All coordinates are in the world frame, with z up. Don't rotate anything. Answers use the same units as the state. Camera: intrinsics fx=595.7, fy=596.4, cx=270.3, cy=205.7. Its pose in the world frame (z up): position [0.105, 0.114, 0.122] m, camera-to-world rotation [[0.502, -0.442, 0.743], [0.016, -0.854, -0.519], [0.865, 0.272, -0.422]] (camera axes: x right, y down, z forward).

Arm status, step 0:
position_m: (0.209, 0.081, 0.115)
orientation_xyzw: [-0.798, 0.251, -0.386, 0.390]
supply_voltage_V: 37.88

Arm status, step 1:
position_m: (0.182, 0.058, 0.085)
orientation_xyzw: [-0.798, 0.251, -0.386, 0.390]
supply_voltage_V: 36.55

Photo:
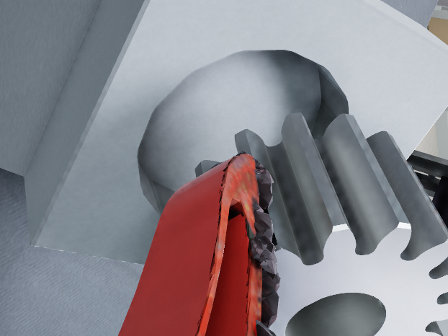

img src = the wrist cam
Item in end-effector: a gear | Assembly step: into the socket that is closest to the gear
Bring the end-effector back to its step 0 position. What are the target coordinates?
(0.209, 0.081, 0.115)

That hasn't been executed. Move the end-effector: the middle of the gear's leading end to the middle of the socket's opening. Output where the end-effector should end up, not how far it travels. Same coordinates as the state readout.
(0.193, 0.060, 0.068)
